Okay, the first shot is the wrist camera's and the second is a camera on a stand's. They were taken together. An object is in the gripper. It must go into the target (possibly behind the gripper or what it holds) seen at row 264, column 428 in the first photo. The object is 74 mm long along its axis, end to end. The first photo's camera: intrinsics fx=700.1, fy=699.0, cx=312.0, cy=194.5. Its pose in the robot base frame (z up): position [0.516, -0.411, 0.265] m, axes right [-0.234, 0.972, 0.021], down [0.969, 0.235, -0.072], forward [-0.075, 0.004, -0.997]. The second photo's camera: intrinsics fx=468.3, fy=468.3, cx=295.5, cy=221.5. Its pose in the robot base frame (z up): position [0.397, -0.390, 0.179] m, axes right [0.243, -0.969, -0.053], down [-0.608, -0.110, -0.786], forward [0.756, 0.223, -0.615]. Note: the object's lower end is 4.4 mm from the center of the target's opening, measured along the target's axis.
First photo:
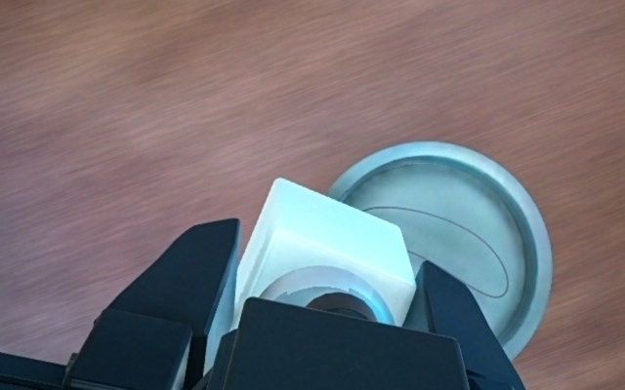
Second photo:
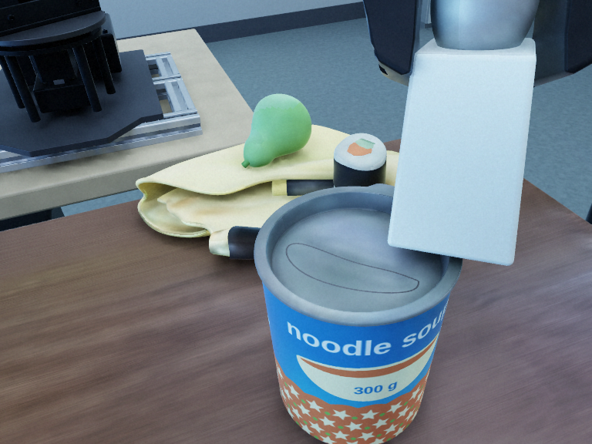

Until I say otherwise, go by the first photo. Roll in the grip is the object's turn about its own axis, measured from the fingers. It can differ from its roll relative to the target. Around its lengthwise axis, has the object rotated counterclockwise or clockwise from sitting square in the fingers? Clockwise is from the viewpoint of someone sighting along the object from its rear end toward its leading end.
clockwise

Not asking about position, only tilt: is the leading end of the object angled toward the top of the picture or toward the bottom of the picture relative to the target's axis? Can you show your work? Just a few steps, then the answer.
Leading end at [312, 266]
30 mm back along its center line: [314, 294]
If it were straight, that would be at [314, 270]
The difference has a component of 23.9 px toward the bottom of the picture
At about 4.66 px/mm, that's 23.9 / 4.66 = 5.1 mm
Its rear end leans asin(5.1 / 30) = 10° that way, so its leading end points toward the top of the picture
So: up

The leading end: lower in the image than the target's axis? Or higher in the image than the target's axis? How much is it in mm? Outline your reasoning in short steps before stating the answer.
Leading end at [312, 266], target at [428, 264]
Gap along the axis ≈ 4.4 mm
Pushed straight in, it lands at [311, 265]
Its miss has a component of 0.7 px toward the bottom of the picture
Scale that way ≈ 3.79 px/mm
Offset = 0.7 / 3.79 = 0.2 mm
So: 0.2 mm lower
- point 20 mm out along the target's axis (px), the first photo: [444, 267]
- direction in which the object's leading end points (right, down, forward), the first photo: [-0.02, -0.10, 0.99]
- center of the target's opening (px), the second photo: [355, 242]
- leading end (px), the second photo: [454, 228]
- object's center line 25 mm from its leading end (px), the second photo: [463, 153]
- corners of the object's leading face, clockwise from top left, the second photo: [410, 197], [515, 210], [512, 268], [386, 247]
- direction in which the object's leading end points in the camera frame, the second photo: [0.05, 0.88, 0.47]
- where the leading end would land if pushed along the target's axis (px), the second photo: [452, 238]
